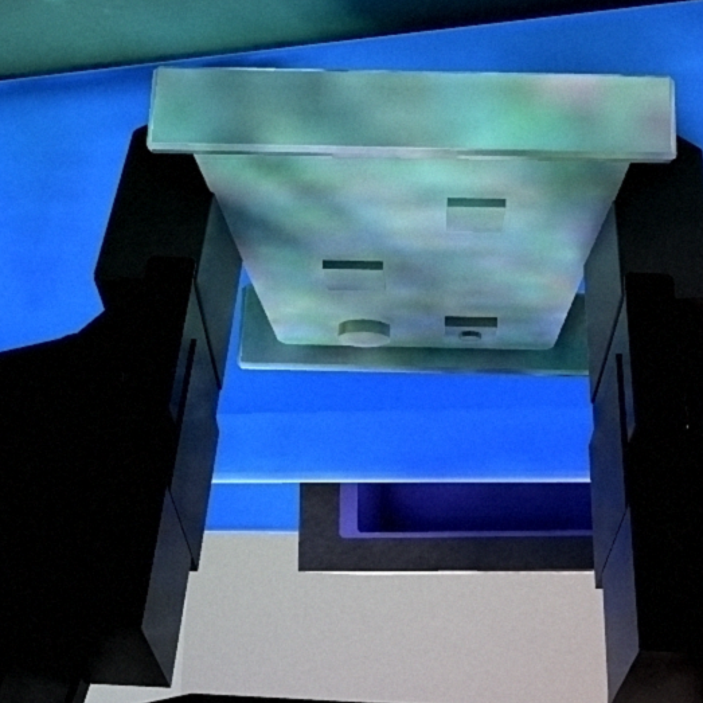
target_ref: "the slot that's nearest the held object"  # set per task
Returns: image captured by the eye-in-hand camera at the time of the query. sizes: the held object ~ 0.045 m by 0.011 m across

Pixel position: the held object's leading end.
[416, 331]
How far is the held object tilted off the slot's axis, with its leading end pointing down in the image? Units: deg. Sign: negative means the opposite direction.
3
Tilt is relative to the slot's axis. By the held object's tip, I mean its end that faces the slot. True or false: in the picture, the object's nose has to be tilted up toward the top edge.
True
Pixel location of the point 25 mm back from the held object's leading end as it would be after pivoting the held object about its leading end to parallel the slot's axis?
[352, 283]
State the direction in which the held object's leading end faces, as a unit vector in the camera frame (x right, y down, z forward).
[0.01, 0.27, 0.96]
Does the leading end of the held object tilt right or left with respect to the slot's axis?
Left
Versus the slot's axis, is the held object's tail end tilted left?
No
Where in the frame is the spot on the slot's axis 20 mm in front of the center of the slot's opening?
[470, 476]
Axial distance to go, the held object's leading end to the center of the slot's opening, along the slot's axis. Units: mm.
Hard to tell when looking along the axis: roughly 29 to 48 mm. A look from the side would settle it.
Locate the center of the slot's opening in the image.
[500, 488]
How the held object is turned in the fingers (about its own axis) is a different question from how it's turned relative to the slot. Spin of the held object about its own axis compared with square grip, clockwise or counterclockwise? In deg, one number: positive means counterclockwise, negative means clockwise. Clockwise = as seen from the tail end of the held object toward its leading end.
1
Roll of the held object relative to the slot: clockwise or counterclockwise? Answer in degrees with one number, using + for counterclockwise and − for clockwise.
-1
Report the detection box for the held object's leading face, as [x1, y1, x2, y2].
[238, 287, 593, 377]
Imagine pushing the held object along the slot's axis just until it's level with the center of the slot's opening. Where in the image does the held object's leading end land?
[485, 384]
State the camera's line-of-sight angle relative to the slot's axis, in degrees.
13
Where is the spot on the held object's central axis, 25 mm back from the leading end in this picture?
[414, 269]
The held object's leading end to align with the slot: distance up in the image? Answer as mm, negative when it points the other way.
-16.6
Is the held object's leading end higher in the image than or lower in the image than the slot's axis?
Higher
